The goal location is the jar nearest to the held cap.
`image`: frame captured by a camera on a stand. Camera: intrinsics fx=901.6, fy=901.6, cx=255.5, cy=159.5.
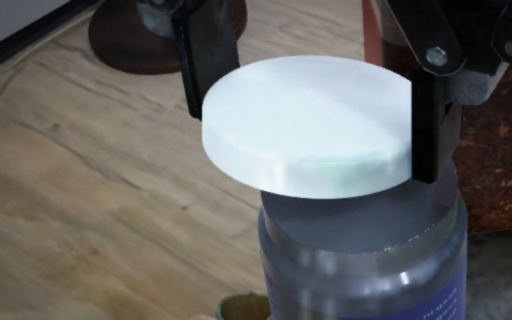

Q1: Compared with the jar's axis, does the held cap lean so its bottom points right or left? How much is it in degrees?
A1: left, 6 deg
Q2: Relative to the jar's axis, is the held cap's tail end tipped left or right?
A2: right
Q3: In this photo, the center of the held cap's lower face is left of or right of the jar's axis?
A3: left
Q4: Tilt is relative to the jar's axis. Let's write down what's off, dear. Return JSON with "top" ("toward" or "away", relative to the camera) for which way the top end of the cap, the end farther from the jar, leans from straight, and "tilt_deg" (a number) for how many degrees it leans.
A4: {"top": "away", "tilt_deg": 11}
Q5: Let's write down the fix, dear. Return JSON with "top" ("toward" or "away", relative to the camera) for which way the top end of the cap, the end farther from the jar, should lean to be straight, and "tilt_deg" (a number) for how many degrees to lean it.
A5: {"top": "toward", "tilt_deg": 11}
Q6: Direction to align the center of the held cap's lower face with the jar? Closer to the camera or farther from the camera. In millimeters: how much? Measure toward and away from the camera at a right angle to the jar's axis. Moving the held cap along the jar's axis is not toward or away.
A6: closer, 3.4 mm
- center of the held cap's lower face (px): (315, 137)
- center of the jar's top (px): (357, 179)
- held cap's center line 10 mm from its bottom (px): (317, 106)
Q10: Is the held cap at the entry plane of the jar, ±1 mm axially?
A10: no
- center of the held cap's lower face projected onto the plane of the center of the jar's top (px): (319, 173)
